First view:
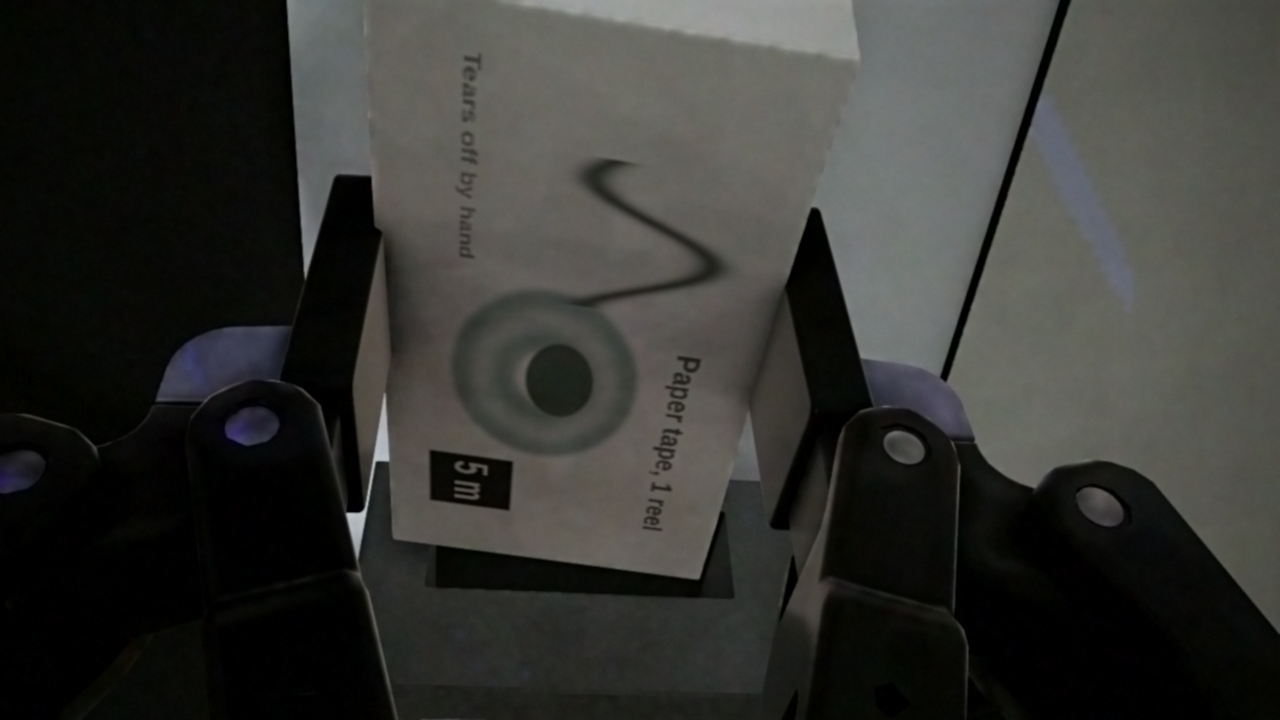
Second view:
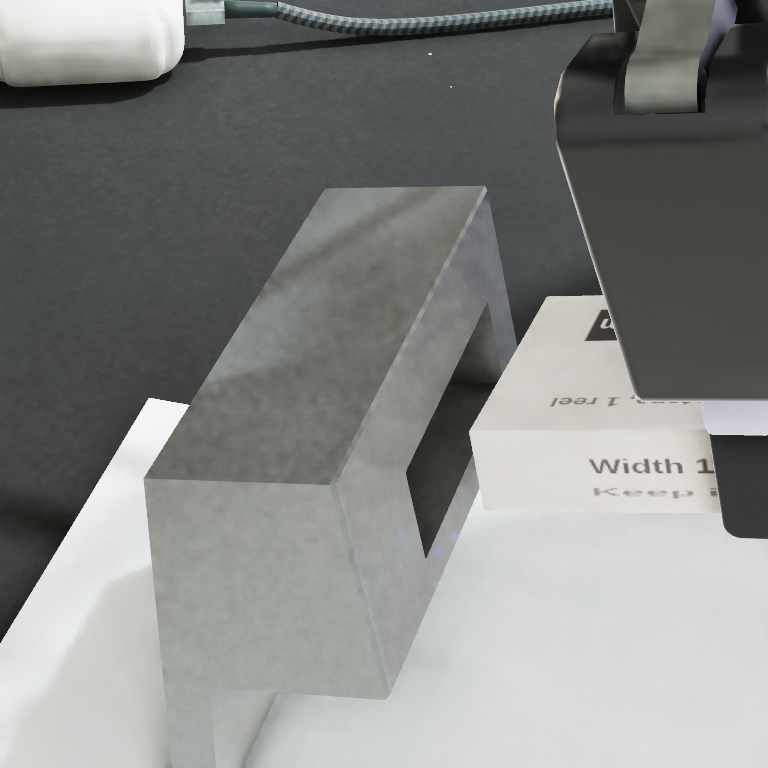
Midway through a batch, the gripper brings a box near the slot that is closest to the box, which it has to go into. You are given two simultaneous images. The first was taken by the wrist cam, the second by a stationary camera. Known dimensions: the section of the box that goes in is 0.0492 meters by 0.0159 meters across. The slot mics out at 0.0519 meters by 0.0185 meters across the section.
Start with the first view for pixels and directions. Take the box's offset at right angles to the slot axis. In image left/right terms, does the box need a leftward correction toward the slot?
No

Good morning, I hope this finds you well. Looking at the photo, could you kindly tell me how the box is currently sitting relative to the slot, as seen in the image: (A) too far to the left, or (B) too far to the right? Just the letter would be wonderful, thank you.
A

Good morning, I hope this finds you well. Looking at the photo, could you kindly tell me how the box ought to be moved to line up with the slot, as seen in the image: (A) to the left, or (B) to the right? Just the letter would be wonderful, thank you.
B

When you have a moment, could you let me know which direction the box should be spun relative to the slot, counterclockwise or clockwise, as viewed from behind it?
Counterclockwise

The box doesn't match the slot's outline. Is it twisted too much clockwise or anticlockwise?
clockwise

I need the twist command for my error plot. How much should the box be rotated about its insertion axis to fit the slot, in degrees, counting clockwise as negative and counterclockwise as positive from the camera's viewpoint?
5.8°

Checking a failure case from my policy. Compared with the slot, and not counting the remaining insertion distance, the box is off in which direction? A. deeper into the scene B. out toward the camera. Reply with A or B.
B

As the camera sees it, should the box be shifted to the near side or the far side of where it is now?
the far side

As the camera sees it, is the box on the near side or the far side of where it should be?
the near side
